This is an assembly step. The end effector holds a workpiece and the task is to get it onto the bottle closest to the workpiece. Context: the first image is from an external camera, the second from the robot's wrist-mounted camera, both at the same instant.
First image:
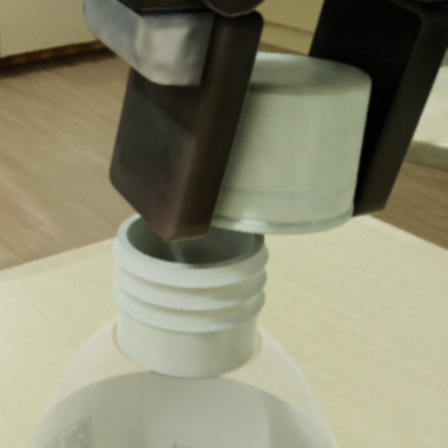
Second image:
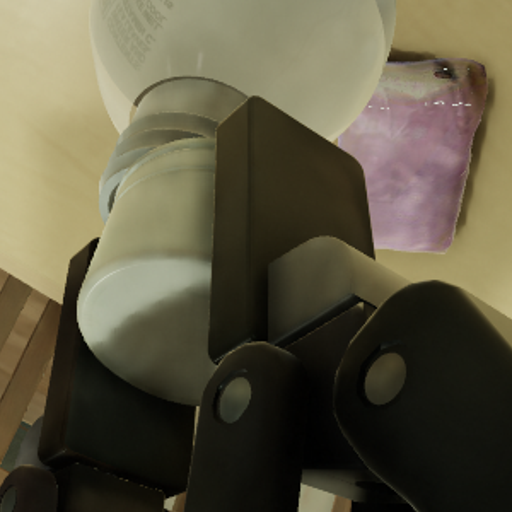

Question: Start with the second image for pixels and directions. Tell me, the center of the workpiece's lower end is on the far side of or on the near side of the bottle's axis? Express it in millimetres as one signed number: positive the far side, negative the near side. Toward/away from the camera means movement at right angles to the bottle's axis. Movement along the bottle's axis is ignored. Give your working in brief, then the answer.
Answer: The second image: leading end at [219, 223], bottle at [172, 220]
The first image: leading end at [252, 201], bottle at [189, 234]
Let g be the gap along the axis, d the offset away from the second image's camera, and s the offset to the right in the second image
s ≈ 7.2 mm
In the second image it looks -1.9 mm out along the axis: 0.77 g + 0.64 d - 0.02 s = -1.9
In the first image it looks 6.2 mm out along the axis: 0.9 g - 0.39 d - 0.22 s = 6.2
Solving: g = 4.9 mm, d = -8.6 mm
Answer: -8.6

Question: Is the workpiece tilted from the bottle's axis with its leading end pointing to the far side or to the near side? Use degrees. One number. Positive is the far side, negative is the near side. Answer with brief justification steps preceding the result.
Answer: Leading end at [219, 223]
20 mm back along its center line: [193, 322]
If it were straight, that would be at [187, 331]
The difference has a component of 9.0 px to the near side
At about 4.09 px/mm, that's 9.0 / 4.09 = 2.2 mm
Its rear end leans asin(2.2 / 20) = 6° that way, so its leading end points to the far side
Answer: 6

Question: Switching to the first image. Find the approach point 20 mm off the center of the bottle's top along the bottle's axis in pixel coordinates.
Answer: [193, 125]

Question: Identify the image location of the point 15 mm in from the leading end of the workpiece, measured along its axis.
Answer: [264, 116]

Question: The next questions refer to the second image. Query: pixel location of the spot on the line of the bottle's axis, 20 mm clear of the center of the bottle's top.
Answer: [138, 319]

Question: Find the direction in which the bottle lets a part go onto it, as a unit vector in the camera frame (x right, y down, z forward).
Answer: [0.26, -0.68, 0.69]

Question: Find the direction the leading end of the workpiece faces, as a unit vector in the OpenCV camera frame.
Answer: [0.23, -0.60, 0.76]

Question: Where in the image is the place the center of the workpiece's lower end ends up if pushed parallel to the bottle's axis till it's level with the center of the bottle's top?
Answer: [226, 200]

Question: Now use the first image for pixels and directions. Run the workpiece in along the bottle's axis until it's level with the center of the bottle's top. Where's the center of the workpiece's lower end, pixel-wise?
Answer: [251, 226]
